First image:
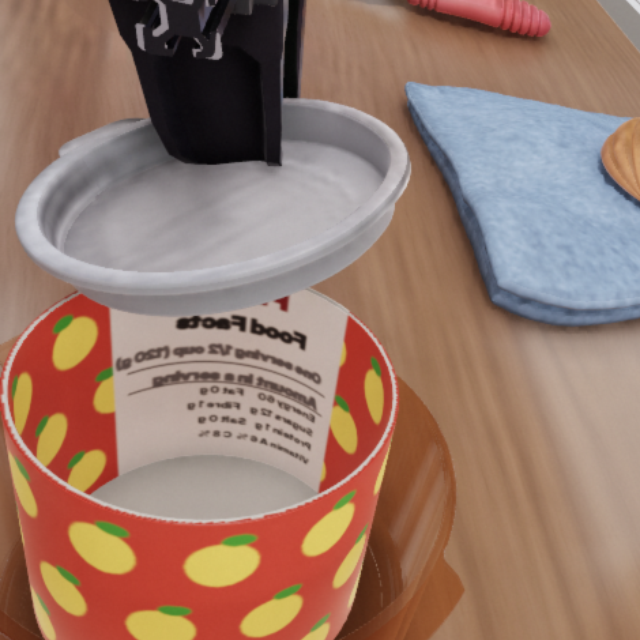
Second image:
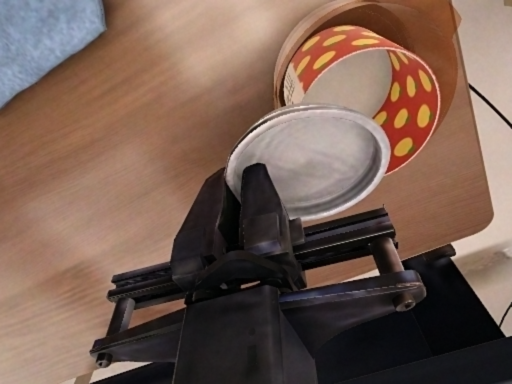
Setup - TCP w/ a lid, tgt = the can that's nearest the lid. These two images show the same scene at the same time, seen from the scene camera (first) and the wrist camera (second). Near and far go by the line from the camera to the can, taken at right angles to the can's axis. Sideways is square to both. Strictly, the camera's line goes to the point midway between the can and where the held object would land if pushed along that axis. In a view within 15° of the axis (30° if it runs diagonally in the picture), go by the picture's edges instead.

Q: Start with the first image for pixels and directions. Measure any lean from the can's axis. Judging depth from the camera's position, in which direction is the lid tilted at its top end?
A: Away from the camera's position

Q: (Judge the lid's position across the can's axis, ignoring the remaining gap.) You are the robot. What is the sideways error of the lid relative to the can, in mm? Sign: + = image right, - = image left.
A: +1.9 mm

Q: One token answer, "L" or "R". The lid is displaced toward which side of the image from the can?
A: R

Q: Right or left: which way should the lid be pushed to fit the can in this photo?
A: It should be pushed to the left.

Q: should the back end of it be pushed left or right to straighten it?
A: right

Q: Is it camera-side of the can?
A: No.

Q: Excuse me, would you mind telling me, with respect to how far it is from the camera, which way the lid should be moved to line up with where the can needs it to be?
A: Nearer the camera

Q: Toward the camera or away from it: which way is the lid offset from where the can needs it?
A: Away
